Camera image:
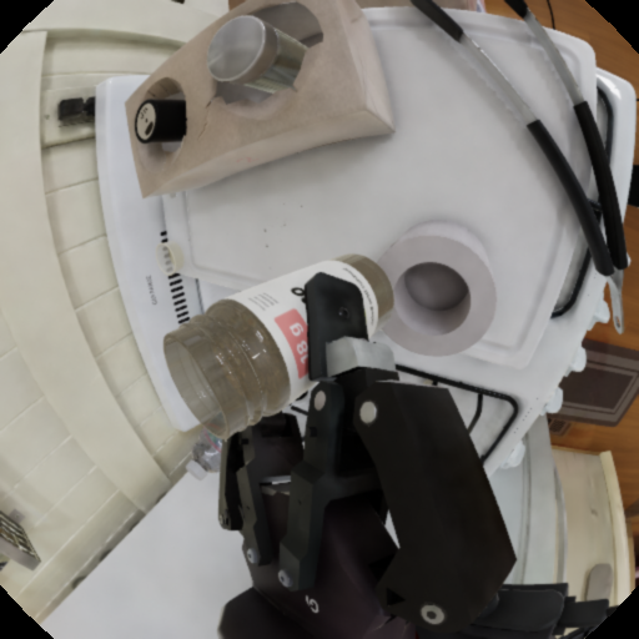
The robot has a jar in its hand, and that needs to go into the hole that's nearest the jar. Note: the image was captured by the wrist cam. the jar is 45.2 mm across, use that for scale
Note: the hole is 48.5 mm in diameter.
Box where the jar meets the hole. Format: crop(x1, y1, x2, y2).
crop(160, 160, 550, 550)
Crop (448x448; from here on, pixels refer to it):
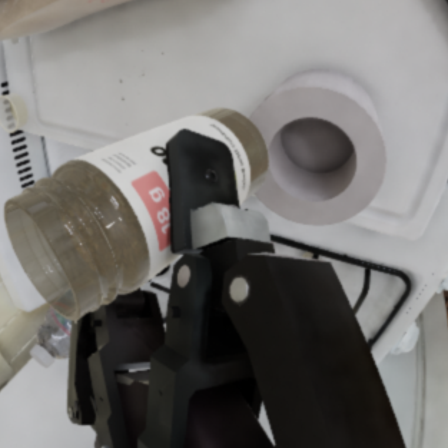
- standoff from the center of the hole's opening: 26.5 mm
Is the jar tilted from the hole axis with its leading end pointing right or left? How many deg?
11.7° right
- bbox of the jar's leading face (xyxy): [190, 108, 270, 196]
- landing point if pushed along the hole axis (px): (243, 135)
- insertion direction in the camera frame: [0.44, -0.45, 0.77]
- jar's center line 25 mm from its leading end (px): (197, 170)
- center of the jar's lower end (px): (227, 153)
